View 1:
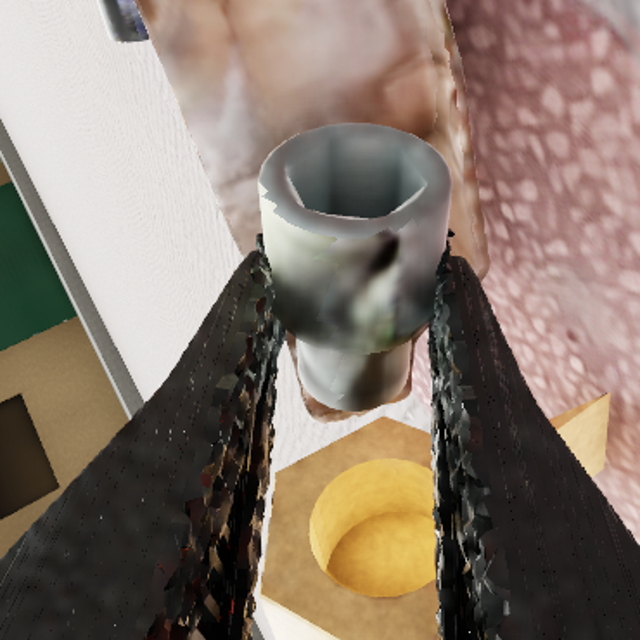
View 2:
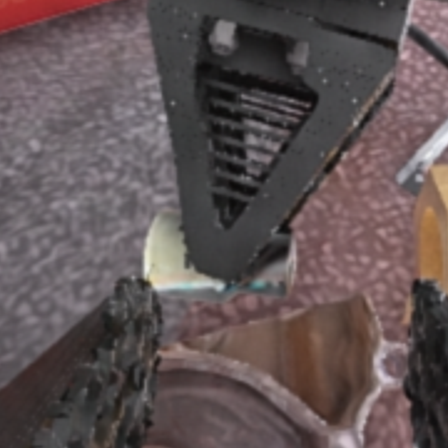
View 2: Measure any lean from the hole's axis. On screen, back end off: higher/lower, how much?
Higher, 6°

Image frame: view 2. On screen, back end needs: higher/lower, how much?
Lower, 6°

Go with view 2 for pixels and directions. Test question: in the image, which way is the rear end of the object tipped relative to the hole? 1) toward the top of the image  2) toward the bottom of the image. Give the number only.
1

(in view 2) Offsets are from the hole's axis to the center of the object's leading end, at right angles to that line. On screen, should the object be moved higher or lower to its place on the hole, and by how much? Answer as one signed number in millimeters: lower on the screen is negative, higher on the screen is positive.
+2.3 mm

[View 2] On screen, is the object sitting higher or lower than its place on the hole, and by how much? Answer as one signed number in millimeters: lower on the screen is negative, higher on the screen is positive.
-2.3 mm

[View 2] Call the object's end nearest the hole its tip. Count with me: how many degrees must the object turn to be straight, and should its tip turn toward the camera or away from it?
8 degrees, away from the camera.
